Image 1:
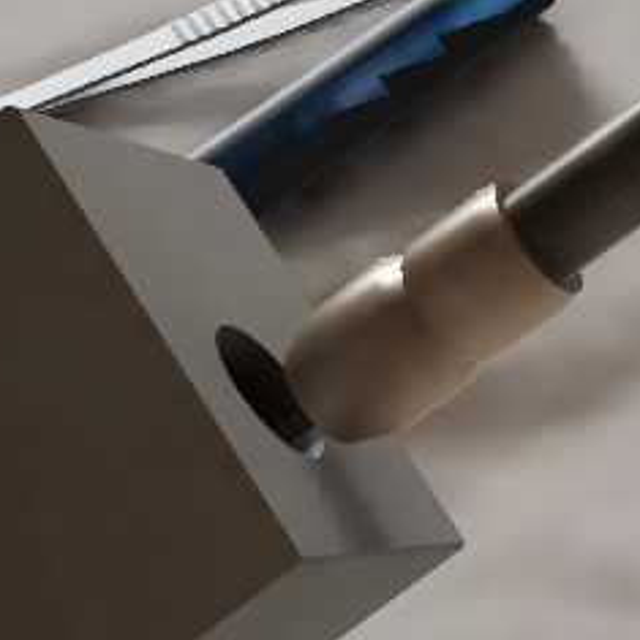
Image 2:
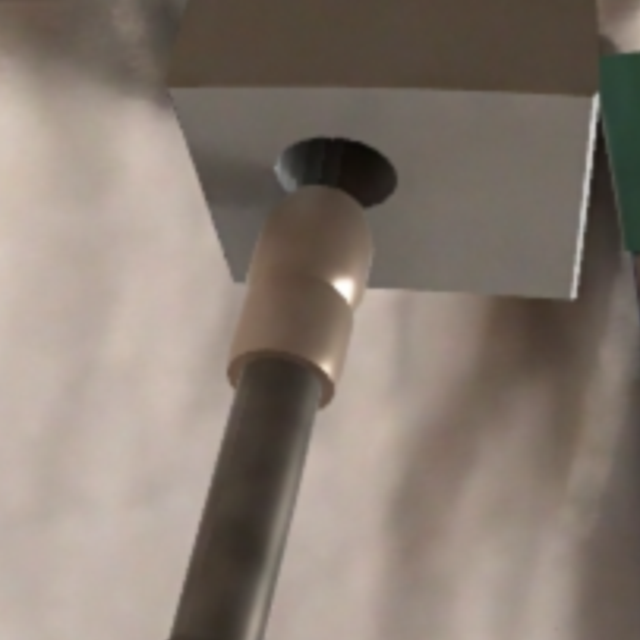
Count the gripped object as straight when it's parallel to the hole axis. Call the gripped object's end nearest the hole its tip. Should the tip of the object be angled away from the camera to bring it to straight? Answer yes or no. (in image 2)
no
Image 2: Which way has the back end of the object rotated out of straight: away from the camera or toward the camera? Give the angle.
Toward the camera, 7°
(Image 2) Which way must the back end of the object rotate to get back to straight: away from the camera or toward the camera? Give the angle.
Away from the camera, 7°
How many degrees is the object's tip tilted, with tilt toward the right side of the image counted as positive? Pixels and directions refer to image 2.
4°
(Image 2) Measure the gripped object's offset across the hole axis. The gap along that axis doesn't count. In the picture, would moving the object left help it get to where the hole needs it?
No
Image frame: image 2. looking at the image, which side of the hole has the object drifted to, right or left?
left
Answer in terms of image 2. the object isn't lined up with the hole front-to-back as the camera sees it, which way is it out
back, away from the camera
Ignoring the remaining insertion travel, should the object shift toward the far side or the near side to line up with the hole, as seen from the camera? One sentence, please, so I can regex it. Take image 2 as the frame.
It should shift toward the near side.
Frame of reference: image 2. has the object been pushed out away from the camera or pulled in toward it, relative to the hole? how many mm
pushed out away from the camera, 5.5 mm
